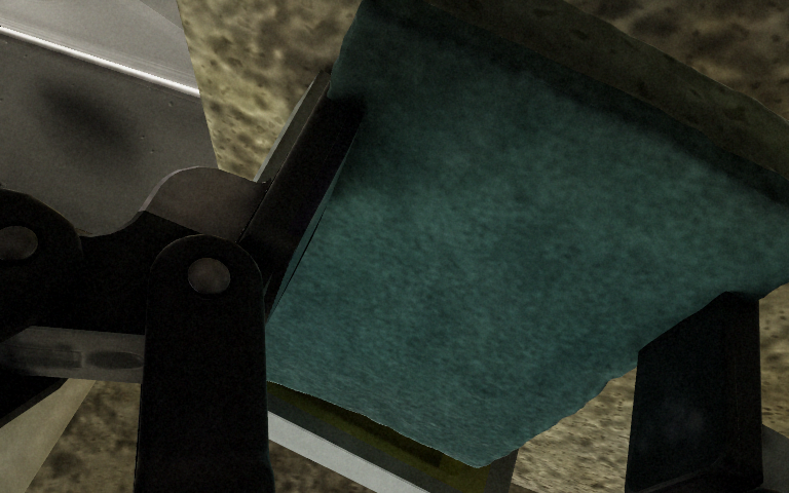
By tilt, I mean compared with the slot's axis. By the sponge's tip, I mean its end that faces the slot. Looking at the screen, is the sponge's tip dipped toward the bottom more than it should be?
Yes
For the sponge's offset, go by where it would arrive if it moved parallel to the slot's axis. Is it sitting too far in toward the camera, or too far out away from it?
Too far in toward the camera
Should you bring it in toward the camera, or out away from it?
Out away from it
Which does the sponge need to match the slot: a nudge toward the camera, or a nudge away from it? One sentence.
It needs a nudge away from the camera.
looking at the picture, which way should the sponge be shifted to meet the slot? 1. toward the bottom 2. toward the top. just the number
2
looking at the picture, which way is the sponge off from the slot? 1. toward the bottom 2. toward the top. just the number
1
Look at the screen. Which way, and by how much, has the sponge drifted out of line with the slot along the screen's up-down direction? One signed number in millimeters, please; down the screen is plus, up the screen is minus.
+1.8 mm
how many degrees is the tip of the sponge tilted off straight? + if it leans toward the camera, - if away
-3.0°
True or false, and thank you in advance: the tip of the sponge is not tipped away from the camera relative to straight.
False
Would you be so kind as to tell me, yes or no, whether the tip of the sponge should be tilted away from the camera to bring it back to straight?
No
